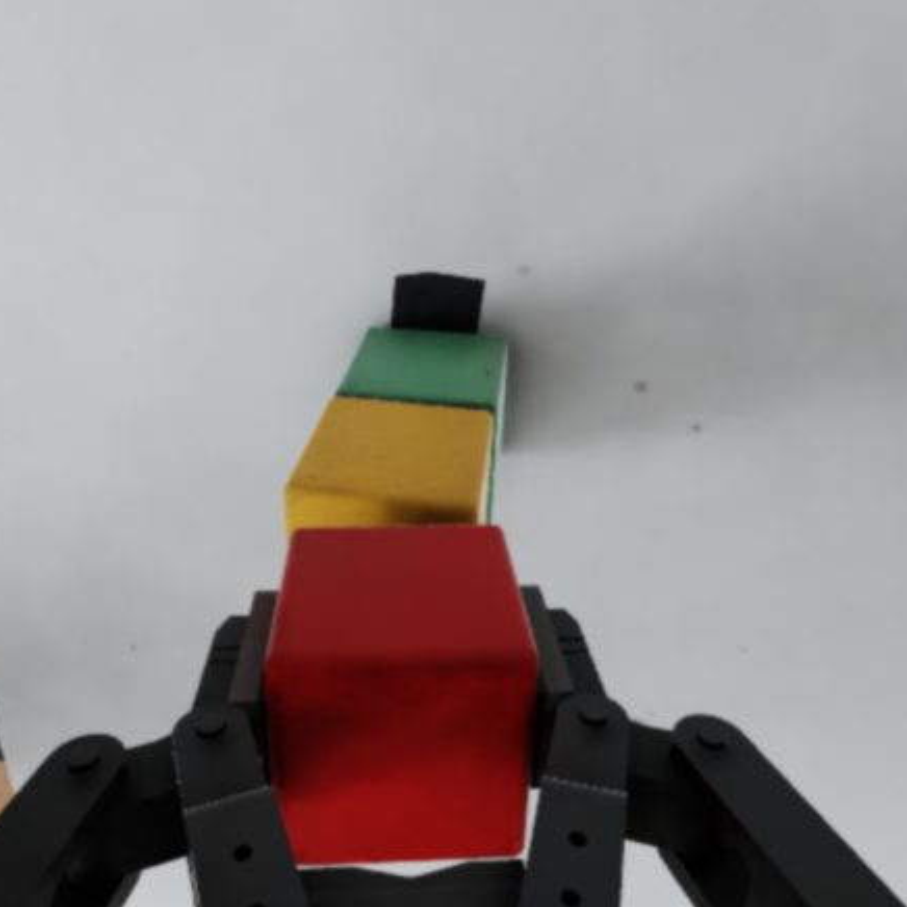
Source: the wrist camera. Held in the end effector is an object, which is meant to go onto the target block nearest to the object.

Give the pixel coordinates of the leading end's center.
(397, 613)
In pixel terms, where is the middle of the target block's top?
(378, 576)
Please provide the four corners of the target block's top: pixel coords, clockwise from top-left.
(280, 490), (476, 511), (466, 655), (292, 633)
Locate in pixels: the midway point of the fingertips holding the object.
(398, 636)
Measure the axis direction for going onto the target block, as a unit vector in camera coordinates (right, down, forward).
[0.14, -0.50, 0.85]
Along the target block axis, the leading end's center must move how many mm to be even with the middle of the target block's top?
14.6 mm
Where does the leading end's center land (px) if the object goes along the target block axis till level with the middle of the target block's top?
(408, 571)
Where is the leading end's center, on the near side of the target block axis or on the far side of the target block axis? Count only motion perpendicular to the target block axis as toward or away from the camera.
Near side
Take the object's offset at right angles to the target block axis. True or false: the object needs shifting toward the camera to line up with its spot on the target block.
False
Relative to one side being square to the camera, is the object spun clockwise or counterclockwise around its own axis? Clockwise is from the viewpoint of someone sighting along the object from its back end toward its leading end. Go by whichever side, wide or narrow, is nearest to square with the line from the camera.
Clockwise
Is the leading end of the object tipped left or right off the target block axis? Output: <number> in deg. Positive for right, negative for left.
-9.1
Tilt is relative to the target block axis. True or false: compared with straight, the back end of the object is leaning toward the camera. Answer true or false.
true
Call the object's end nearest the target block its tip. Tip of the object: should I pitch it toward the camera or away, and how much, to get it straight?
Toward, 11.6°
